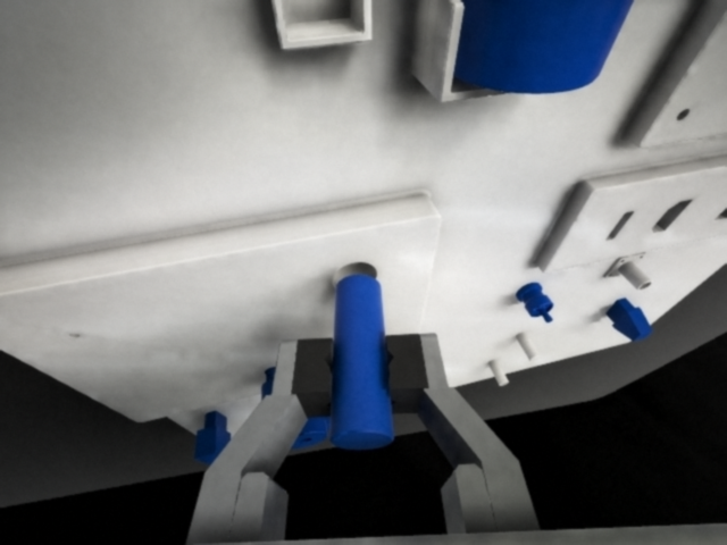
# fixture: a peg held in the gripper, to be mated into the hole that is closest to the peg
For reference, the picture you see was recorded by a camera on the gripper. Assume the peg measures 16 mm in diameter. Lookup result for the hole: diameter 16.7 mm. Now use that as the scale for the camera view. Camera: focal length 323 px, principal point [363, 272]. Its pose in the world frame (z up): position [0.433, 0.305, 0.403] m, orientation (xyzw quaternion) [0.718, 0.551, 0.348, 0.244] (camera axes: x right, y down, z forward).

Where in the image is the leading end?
[358, 288]
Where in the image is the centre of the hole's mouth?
[354, 278]
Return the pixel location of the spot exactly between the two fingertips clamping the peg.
[359, 342]
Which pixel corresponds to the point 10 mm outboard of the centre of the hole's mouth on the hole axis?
[360, 299]
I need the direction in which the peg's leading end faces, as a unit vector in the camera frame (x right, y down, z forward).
[-0.03, -0.74, 0.67]
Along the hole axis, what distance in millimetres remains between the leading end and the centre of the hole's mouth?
7.6 mm
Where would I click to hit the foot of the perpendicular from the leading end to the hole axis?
[359, 294]
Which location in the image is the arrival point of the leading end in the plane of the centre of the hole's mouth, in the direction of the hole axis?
[353, 272]
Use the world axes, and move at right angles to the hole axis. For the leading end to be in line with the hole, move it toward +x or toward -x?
+x
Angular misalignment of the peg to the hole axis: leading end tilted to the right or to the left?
Right
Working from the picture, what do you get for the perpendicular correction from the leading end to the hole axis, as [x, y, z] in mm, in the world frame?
[3.3, -0.2, 0.0]
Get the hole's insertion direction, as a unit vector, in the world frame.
[0.00, 0.00, -1.00]
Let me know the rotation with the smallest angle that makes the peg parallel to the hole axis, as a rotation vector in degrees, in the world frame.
[-11, 3, 0]
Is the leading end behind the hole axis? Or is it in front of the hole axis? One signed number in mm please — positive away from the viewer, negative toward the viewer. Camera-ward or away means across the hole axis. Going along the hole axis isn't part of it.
-3.3
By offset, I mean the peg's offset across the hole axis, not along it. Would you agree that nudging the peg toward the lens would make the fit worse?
Yes
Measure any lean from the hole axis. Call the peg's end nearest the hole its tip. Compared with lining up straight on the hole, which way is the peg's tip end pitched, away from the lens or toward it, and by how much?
Away from the lens, 3°
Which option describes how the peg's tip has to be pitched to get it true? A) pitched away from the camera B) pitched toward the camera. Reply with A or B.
B
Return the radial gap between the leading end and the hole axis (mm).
3.3 mm
